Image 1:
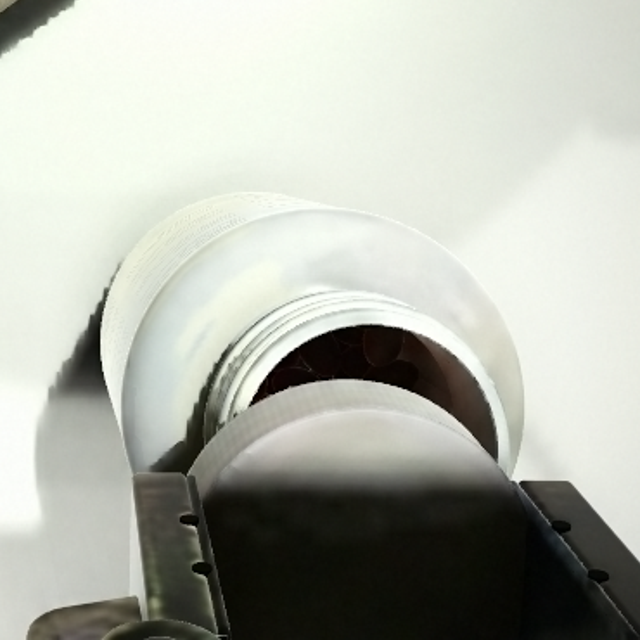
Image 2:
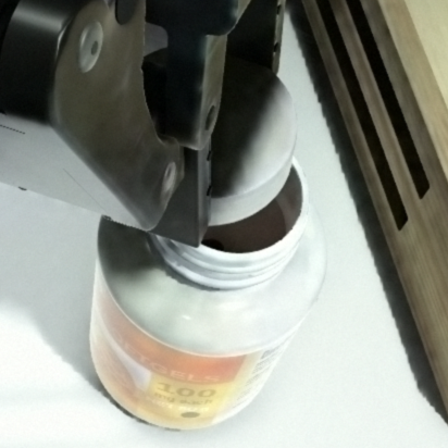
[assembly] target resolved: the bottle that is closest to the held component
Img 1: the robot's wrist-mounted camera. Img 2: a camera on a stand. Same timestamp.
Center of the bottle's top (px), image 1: (368, 452)
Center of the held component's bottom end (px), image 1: (339, 542)
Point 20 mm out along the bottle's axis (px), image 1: (414, 495)
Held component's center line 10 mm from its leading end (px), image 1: (358, 577)
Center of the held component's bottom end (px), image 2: (200, 146)
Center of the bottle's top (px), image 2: (233, 189)
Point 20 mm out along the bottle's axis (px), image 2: (249, 139)
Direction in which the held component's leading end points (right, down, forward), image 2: [-0.11, 0.44, 0.89]
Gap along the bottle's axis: 3.9 mm
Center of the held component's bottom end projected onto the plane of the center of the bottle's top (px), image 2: (198, 156)
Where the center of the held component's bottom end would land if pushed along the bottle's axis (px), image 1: (332, 533)
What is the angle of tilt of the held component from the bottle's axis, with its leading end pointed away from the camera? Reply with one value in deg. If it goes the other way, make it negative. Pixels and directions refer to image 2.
-1
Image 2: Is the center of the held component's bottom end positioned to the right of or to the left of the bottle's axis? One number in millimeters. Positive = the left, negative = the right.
9.3
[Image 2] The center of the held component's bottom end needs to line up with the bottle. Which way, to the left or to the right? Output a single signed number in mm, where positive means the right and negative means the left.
9.3
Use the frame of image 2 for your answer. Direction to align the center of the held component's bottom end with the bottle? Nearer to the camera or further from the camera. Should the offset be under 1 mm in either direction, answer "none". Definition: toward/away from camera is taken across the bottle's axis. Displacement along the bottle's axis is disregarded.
Nearer
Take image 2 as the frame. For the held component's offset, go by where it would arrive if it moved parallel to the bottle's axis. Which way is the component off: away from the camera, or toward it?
away
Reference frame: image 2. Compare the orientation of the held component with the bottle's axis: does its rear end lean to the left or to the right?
Left
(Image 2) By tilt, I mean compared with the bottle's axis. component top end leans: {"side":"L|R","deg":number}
{"side":"L","deg":5}
